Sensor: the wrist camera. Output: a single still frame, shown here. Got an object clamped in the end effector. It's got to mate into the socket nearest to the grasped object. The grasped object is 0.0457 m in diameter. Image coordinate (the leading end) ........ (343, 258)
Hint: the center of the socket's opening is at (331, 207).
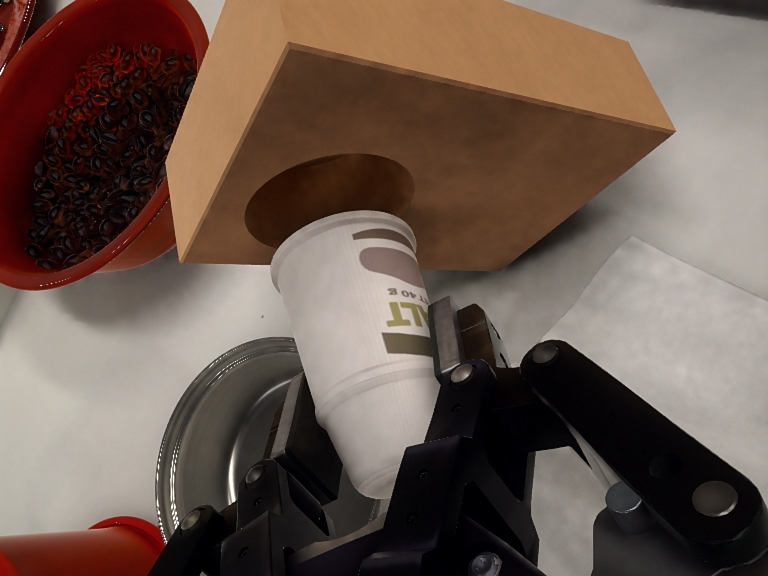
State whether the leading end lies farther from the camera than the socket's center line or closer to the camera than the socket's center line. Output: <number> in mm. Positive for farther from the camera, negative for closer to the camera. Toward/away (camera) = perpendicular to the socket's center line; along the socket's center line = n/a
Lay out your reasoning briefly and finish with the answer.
Leading end at (343, 258), socket at (331, 207)
Gap along the axis ≈ 7.0 mm
Pushed straight in, it lands at (338, 238)
Its miss has a component of 31.6 px farther from the camera
Scale that way ≈ 1.67 px/mm
Offset = 31.6 / 1.67 = 18.9 mm
So: 18.9

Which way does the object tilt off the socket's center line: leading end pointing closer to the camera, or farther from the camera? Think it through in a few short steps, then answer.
Leading end at (343, 258)
50 mm back along its center line: (387, 405)
If it were straight, that would be at (383, 413)
The difference has a component of 5.0 px closer to the camera
At about 0.83 px/mm, that's 5.0 / 0.83 = 6.0 mm
Its back end leans asin(6.0 / 50) = 7° that way, so its leading end points farther from the camera
So: farther
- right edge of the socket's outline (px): (414, 187)
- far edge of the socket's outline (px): (341, 246)
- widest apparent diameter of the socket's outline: 173 px
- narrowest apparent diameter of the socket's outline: 92 px
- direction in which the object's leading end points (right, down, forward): [-0.27, -0.82, 0.50]
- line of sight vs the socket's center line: 59°
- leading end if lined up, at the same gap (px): (336, 228)
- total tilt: 7°
